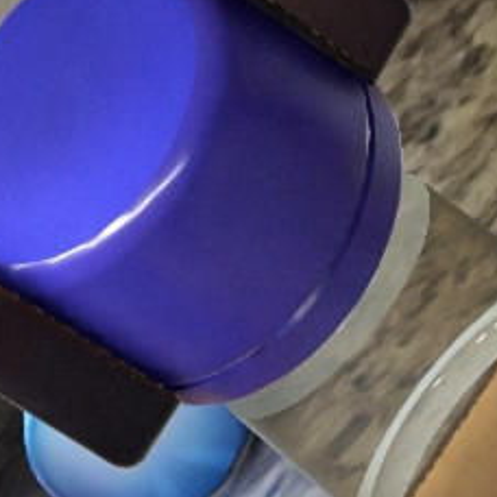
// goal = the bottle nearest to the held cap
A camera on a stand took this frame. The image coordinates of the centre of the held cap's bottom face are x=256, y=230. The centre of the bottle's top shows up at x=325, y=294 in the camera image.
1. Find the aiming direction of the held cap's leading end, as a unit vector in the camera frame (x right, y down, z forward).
[0.60, 0.40, 0.69]
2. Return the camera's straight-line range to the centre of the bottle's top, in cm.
45.1 cm
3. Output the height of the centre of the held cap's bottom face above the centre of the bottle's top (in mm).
7.7
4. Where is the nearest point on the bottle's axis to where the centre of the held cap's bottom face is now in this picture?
x=252, y=236
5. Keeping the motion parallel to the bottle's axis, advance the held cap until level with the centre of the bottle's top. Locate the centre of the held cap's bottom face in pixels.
x=329, y=289
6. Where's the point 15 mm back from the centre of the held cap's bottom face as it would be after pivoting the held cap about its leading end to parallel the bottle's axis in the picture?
x=111, y=113
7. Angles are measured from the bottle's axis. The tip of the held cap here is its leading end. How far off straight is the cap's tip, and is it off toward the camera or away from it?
19.2°, away from the camera
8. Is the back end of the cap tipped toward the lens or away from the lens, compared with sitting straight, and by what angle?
Toward the lens, 19.2°
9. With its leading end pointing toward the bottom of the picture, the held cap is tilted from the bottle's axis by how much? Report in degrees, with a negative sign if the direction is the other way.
-4.8
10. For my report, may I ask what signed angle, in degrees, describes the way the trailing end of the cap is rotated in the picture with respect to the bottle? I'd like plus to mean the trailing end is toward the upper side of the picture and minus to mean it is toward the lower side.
-4.8°
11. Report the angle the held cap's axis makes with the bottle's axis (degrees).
19.8
